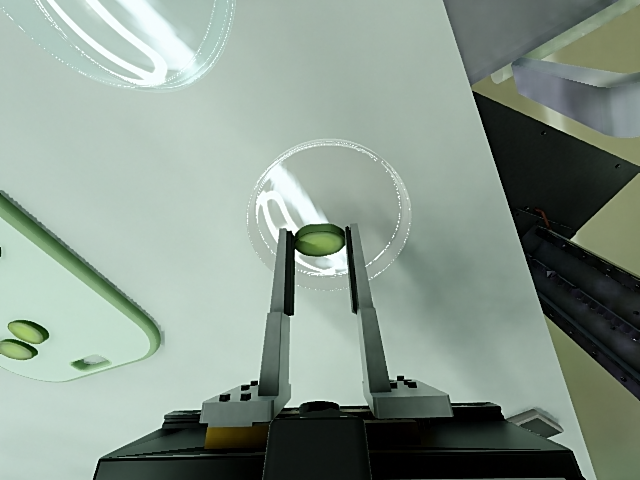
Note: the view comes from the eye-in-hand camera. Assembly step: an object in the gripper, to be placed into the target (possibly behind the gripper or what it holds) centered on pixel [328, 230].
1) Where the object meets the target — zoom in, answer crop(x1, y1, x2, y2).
crop(190, 30, 490, 330)
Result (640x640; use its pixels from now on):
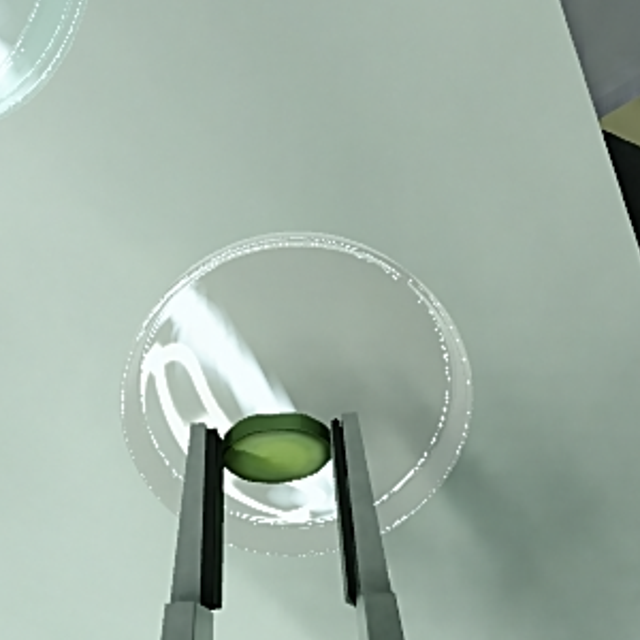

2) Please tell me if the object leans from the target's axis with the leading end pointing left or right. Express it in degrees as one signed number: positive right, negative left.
-1

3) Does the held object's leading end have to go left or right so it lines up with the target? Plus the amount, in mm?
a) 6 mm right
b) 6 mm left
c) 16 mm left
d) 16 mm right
a

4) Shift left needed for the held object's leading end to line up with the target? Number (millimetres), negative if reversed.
-6

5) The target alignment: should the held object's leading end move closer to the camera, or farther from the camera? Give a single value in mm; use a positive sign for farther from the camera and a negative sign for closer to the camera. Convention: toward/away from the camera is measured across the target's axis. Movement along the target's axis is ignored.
-1

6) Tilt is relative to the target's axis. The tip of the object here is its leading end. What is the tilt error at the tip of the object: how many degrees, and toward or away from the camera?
28° toward the camera

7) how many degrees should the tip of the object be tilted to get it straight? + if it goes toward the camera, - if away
-28°

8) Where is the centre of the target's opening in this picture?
(295, 428)

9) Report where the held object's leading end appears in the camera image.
(276, 443)

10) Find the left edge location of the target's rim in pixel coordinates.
(128, 433)

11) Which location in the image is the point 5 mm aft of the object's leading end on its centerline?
(277, 458)

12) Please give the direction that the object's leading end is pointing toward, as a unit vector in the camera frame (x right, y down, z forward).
[-0.03, -0.85, 0.52]

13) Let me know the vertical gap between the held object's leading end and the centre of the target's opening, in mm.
8

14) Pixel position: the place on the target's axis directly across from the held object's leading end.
(296, 440)

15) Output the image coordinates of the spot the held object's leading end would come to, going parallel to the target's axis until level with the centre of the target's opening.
(276, 430)

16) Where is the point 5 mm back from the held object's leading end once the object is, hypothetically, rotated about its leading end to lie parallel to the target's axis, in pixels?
(276, 452)
